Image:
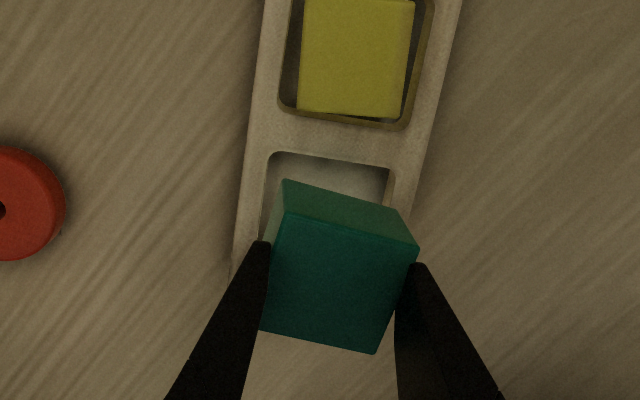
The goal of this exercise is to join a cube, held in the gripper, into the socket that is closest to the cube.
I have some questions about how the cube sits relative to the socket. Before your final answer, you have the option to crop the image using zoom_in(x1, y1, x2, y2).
zoom_in(180, 110, 440, 370)
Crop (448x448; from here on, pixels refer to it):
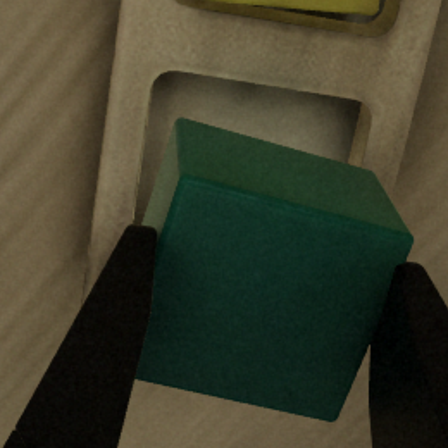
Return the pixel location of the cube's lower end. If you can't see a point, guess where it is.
(246, 230)
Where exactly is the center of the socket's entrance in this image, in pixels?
(246, 187)
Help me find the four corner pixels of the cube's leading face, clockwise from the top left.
(176, 113), (376, 169), (309, 335), (119, 289)
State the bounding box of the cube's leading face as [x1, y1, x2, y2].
[119, 113, 376, 335]
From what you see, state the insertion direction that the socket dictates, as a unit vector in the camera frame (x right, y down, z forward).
[-0.03, -0.33, 0.94]
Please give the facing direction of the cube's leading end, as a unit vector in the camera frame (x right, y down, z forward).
[-0.09, -0.36, 0.93]
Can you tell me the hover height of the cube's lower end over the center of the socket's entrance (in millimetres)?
19
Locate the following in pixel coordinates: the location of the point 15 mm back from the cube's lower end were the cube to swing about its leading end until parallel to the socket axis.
(250, 272)
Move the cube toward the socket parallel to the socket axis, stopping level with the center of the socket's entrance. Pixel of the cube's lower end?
(243, 187)
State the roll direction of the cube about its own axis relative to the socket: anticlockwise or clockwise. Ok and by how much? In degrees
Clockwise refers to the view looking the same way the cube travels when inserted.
8° clockwise
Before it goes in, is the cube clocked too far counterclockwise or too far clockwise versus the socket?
clockwise
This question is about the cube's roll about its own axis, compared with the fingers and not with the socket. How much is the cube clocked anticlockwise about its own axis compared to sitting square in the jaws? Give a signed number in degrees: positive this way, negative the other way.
-8
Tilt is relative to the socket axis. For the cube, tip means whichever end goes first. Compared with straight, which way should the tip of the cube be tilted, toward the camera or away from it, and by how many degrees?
Away from the camera, 2°
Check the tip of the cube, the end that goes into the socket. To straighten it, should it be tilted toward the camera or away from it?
Away from it
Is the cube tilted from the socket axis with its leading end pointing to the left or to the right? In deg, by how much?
4° left
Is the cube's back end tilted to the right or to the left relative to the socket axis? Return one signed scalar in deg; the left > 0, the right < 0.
-4
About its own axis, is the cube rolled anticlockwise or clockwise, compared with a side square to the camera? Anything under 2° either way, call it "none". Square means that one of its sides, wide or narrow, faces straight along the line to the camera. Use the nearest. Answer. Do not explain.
Clockwise
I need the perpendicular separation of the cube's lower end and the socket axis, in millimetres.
1
